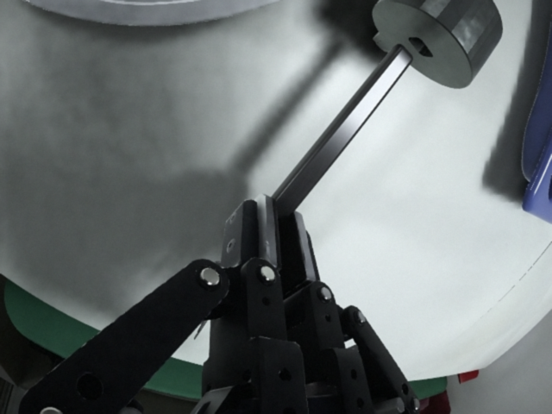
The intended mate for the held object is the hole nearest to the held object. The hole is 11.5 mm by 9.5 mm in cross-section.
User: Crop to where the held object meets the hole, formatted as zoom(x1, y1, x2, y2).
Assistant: zoom(350, 0, 460, 110)
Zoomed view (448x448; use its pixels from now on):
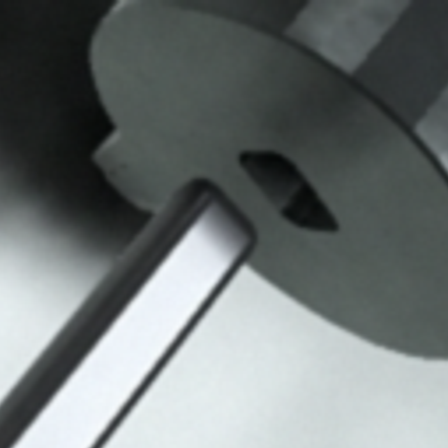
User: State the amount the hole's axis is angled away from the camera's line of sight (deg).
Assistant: 63
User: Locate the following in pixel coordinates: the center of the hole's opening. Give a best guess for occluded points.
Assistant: [287, 191]
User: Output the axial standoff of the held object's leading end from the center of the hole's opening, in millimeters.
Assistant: 6
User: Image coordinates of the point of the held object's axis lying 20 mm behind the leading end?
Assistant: [119, 337]
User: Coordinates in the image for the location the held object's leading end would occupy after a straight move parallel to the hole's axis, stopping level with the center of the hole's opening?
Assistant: [260, 163]
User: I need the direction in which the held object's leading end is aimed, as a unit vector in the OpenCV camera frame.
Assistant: [0.58, -0.73, -0.36]
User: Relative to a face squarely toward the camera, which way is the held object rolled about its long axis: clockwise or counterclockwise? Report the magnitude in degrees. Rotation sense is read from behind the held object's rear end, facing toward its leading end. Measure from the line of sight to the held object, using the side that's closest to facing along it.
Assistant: 22° clockwise
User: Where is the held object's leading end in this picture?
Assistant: [228, 202]
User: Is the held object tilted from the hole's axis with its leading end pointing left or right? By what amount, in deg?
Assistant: 1° left
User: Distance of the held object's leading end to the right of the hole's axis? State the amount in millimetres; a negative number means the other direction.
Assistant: -4
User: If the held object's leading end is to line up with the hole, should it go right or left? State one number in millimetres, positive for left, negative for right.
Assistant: -4
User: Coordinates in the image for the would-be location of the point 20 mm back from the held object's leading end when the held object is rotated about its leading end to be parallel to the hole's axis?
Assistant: [117, 335]
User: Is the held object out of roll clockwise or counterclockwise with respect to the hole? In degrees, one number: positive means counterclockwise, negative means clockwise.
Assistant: +6
